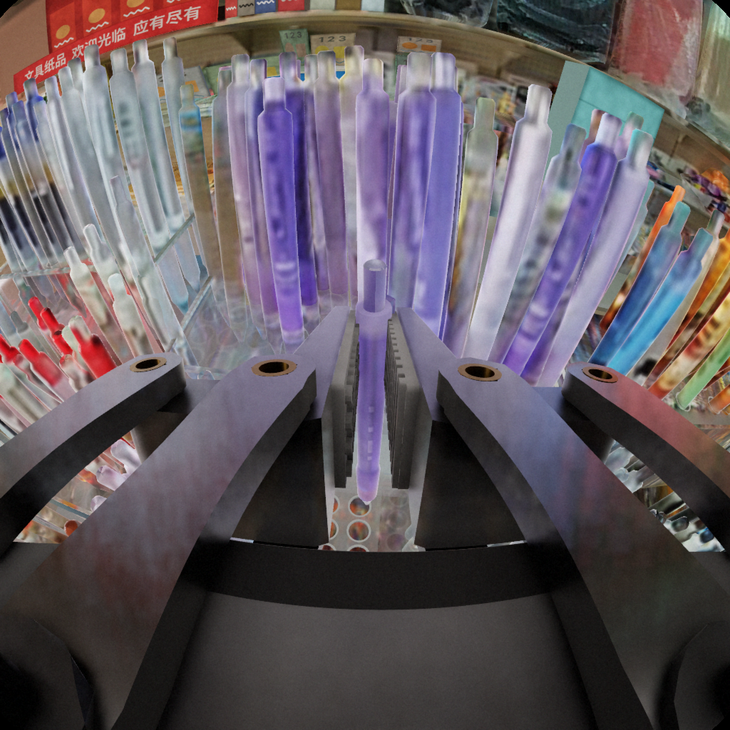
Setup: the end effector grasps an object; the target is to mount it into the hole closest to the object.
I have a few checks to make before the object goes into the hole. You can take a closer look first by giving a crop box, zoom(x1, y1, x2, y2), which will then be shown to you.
zoom(320, 440, 420, 540)
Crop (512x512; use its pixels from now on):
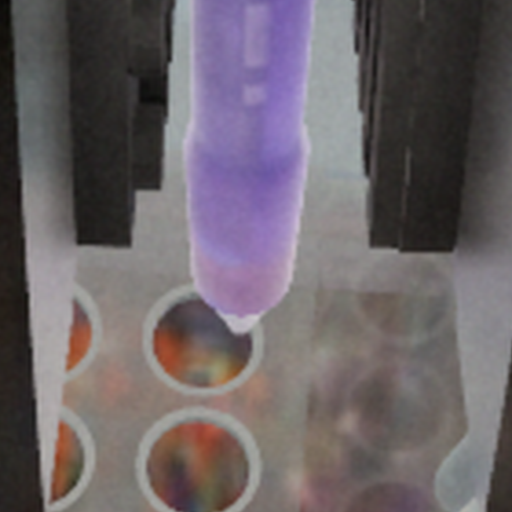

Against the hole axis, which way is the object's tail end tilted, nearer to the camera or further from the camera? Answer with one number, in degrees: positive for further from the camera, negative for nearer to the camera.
6

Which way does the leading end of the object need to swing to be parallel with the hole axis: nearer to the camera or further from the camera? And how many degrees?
6° further

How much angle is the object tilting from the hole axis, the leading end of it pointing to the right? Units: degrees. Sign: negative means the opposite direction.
4

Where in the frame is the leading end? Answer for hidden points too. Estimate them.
x=239, y=329

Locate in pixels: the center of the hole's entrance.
x=203, y=338

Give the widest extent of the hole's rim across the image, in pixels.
102

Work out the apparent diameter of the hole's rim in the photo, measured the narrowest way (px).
95

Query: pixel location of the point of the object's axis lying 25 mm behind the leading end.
x=243, y=234

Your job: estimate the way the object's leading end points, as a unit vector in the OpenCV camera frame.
[-0.01, 0.71, 0.70]

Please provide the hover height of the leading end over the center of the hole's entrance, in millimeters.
4.4

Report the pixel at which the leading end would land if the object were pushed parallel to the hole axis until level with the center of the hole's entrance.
x=237, y=339

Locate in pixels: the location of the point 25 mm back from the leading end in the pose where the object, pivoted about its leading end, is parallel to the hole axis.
x=256, y=263

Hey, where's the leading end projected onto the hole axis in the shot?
x=205, y=328
